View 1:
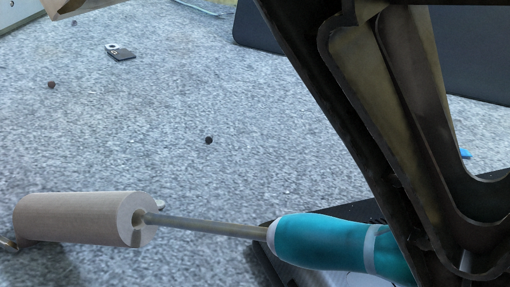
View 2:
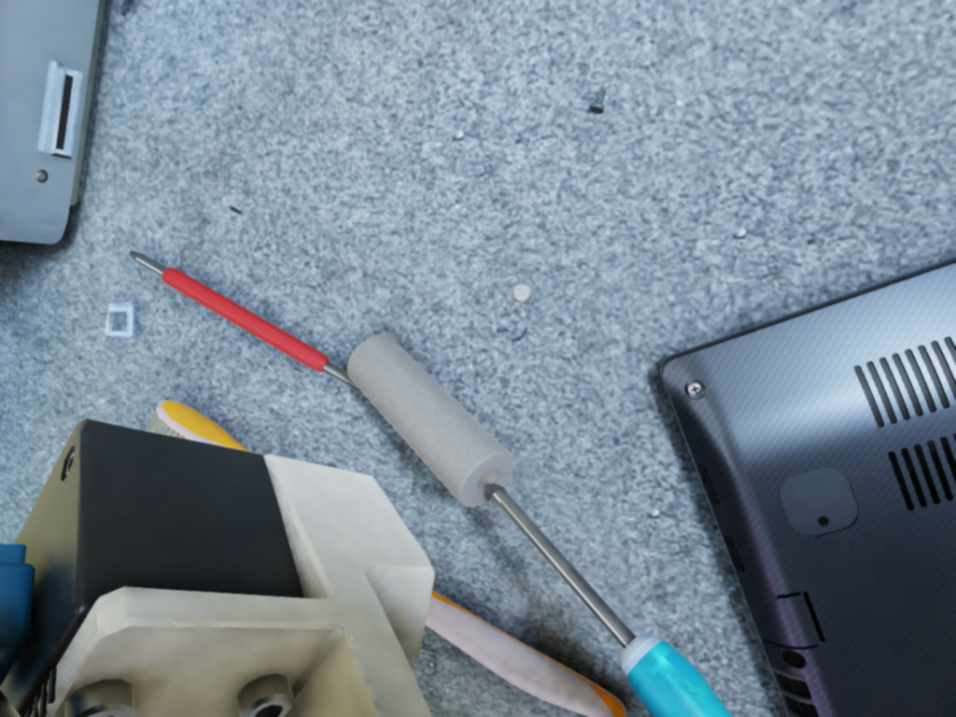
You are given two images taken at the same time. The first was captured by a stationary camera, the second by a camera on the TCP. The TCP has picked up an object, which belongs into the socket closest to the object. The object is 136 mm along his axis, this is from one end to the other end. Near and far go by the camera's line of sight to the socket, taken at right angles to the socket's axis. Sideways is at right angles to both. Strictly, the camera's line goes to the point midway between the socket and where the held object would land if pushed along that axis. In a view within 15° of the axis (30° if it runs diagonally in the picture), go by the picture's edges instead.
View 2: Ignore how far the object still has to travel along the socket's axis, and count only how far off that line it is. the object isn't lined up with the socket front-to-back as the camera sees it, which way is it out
forward, toward the camera
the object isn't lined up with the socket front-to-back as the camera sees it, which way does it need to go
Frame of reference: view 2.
back, away from the camera
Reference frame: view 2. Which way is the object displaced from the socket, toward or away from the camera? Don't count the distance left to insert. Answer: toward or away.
toward
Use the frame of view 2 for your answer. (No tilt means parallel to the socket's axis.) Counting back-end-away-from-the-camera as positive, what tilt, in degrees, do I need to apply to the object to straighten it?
-3 degrees
